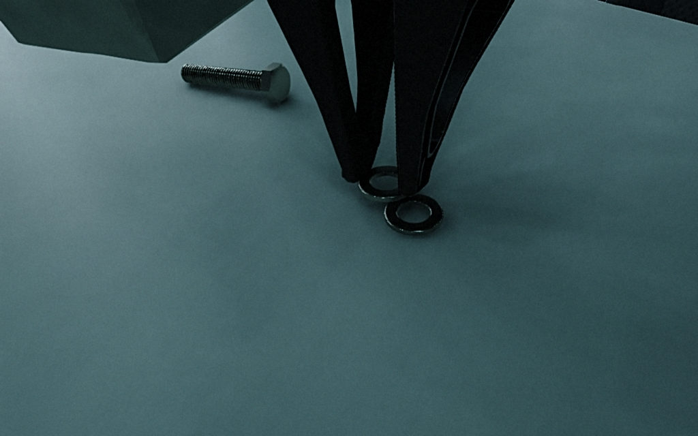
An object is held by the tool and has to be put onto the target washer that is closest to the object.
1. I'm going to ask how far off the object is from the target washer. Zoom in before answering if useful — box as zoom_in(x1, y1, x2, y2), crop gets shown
zoom_in(290, 120, 460, 290)
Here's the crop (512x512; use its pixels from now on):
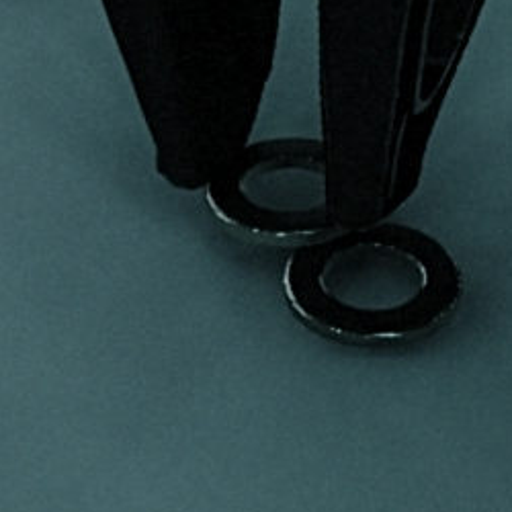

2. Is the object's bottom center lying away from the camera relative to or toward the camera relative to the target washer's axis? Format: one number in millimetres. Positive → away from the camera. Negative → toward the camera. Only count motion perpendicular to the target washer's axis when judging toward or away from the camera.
10.2

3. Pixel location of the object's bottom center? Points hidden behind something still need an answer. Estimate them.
[290, 196]

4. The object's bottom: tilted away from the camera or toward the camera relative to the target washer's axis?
Toward

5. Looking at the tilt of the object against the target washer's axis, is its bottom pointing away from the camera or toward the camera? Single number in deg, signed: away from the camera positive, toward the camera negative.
-3

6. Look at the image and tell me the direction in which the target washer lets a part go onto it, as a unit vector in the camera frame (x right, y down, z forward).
[0.06, 0.75, 0.66]

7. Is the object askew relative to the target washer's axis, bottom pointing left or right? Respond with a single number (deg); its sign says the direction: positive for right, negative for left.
1

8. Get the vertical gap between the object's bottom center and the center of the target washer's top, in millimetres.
2.9

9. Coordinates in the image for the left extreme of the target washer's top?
[282, 273]

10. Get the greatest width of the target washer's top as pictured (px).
181

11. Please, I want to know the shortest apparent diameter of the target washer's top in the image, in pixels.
117

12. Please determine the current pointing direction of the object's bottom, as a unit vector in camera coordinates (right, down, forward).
[0.07, 0.78, 0.63]

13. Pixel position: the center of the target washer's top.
[372, 274]

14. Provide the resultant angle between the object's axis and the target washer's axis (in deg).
3
